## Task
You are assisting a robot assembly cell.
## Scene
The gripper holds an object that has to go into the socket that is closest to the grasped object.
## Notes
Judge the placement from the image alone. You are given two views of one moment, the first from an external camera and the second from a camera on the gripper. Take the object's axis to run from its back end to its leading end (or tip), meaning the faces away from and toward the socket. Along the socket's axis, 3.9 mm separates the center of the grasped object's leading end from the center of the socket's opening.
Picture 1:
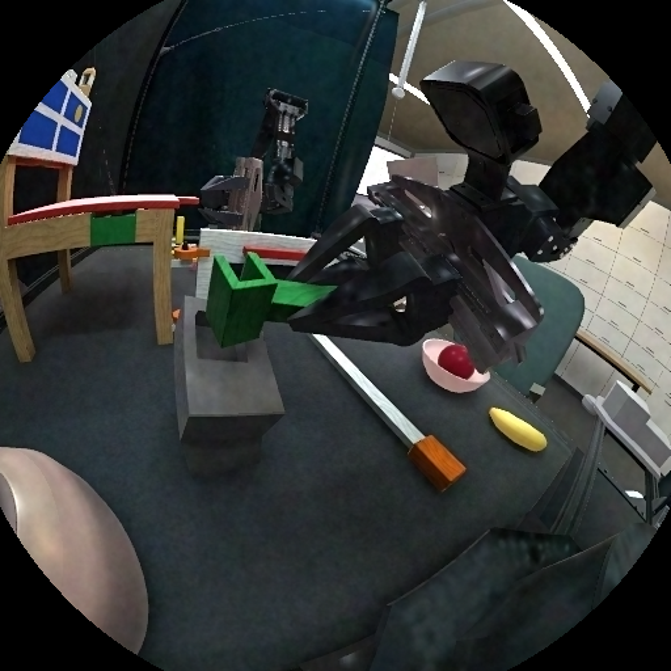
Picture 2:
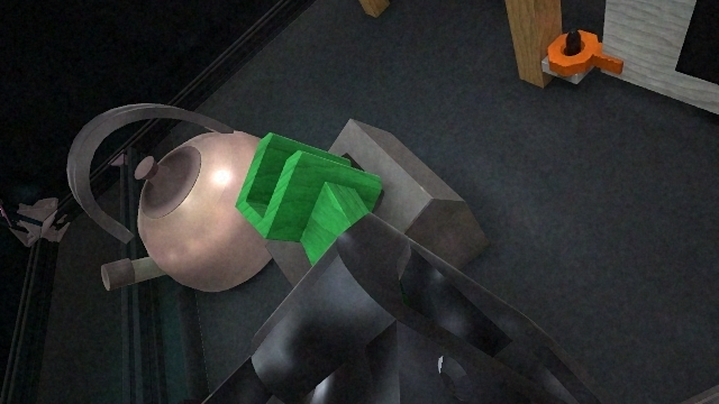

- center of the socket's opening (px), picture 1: [220, 335]
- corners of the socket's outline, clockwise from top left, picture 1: [194, 309], [239, 317], [248, 362], [197, 358]
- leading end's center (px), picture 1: [230, 324]

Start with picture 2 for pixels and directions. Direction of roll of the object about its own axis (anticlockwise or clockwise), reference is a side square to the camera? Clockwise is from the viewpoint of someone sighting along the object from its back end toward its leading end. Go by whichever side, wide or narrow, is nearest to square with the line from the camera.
clockwise
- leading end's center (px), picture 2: [351, 202]

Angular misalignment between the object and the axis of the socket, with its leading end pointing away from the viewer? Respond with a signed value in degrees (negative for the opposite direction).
-8

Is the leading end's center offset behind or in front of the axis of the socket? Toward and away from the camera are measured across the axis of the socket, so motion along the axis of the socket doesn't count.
in front

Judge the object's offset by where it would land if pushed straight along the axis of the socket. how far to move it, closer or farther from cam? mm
farther, 7.7 mm

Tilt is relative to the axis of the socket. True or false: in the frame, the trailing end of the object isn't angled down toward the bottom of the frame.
True

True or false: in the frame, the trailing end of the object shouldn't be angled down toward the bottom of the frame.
False
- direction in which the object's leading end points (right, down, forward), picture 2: [0.67, 0.16, 0.72]
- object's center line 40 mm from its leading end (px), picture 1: [244, 266]

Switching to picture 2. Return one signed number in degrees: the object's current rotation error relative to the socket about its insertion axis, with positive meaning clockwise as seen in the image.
-16

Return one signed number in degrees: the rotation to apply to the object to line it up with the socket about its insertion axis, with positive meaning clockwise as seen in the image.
16
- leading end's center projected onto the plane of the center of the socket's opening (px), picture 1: [228, 329]
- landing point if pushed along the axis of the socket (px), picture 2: [357, 202]
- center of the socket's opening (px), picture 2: [342, 203]
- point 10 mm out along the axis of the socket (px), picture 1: [225, 323]
